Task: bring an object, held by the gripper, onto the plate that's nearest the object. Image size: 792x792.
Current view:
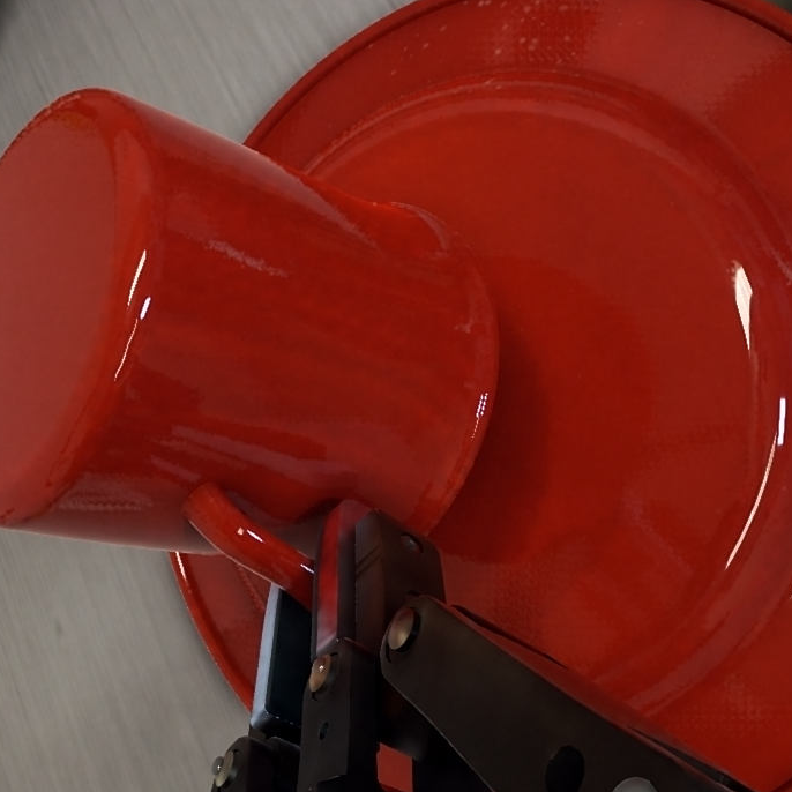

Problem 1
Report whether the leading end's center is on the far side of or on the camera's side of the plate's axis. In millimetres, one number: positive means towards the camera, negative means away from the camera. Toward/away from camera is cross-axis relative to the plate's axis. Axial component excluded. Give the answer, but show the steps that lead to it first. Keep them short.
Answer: Leading end at (349, 390), plate at (443, 403)
Gap along the axis ≈ 36.4 mm
Pushed straight on, it lands at (423, 400)
Its miss has a component of 20.1 px away from the camera
Scale that way ≈ 3.2 px/mm
Offset = 20.1 / 3.2 = 6.3 mm
=> -6.3
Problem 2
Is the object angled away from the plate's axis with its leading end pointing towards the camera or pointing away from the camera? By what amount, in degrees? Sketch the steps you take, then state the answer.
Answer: If it were straight, the object would be seen about 34° from end-on
It's seen about 48° from end-on
Its tail end leans 48 - 34 = 14° away from the camera, so its leading end points towards the camera
=> Towards, 14°
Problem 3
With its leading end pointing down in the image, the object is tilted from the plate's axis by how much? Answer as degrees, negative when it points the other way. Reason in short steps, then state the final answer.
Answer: Leading end at (349, 390)
50 mm back along its center line: (170, 340)
If it were straight, that would be at (205, 371)
The difference has a component of 26.3 px up in the image
At about 5.08 px/mm, that's 26.3 / 5.08 = 5.2 mm
Its tail end leans asin(5.2 / 50) = 6° that way, so its leading end points down in the image
=> +6
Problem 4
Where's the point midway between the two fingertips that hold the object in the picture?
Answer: (353, 560)
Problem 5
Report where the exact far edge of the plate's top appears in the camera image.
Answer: (244, 376)
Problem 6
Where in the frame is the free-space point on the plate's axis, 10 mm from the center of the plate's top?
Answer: (425, 401)
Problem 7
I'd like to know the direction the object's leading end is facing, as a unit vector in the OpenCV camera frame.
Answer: [0.67, 0.18, 0.71]
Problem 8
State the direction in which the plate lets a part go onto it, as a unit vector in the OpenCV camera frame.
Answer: [0.50, 0.05, 0.86]
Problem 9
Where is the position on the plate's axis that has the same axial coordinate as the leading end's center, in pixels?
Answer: (371, 393)
